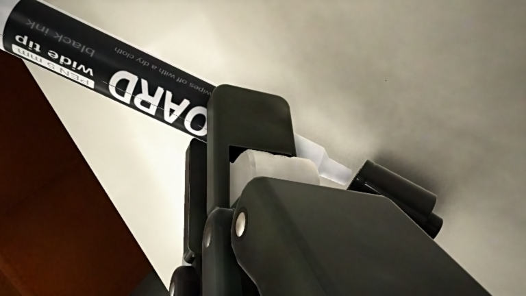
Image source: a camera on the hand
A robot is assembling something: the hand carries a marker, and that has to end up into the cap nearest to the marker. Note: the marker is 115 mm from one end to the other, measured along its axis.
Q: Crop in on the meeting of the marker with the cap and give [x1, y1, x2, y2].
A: [300, 110, 400, 210]
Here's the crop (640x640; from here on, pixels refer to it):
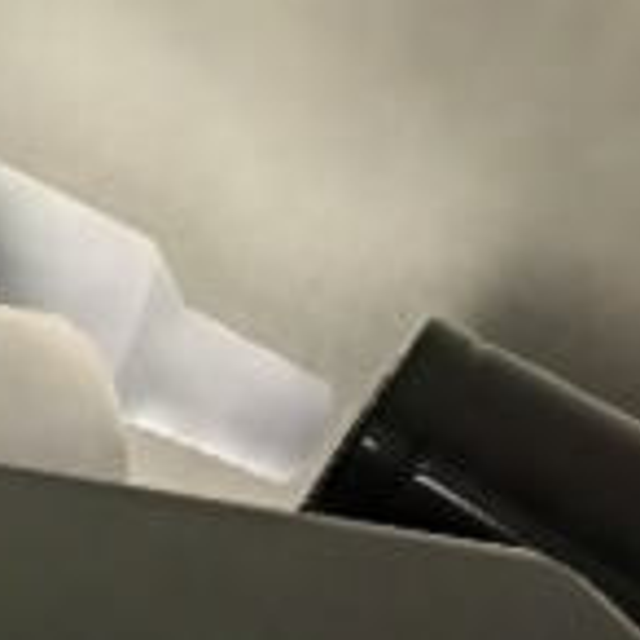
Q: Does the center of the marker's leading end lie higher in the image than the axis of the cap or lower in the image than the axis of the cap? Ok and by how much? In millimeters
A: Lower, 0.3 mm
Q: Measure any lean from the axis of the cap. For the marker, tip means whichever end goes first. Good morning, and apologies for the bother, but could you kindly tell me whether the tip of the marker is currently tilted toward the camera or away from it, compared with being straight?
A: Away
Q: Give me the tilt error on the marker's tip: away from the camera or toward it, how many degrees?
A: Away from the camera, 20°
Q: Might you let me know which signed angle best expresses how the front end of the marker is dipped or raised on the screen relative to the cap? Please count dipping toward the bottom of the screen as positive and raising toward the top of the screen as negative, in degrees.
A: -7°
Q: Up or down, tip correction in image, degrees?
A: Down 7°
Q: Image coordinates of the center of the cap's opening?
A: (342, 446)
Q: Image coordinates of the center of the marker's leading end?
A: (321, 441)
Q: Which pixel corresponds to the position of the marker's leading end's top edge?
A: (345, 391)
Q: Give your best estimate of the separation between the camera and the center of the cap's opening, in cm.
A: 13.9 cm
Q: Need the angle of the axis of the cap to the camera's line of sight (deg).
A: 89°
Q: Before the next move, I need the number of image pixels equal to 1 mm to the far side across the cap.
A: 0.5
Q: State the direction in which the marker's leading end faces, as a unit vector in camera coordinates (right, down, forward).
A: [0.90, 0.42, 0.15]
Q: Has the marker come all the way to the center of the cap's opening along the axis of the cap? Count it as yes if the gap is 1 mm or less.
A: Yes
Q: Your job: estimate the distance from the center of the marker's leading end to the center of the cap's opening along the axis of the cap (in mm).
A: 1.0 mm
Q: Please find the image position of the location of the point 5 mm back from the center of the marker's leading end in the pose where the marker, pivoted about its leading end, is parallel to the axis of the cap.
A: (232, 384)
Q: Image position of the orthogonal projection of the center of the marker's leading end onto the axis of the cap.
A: (325, 435)
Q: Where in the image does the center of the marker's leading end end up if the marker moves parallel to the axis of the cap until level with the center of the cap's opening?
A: (338, 452)
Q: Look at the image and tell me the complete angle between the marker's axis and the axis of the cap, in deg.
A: 21°
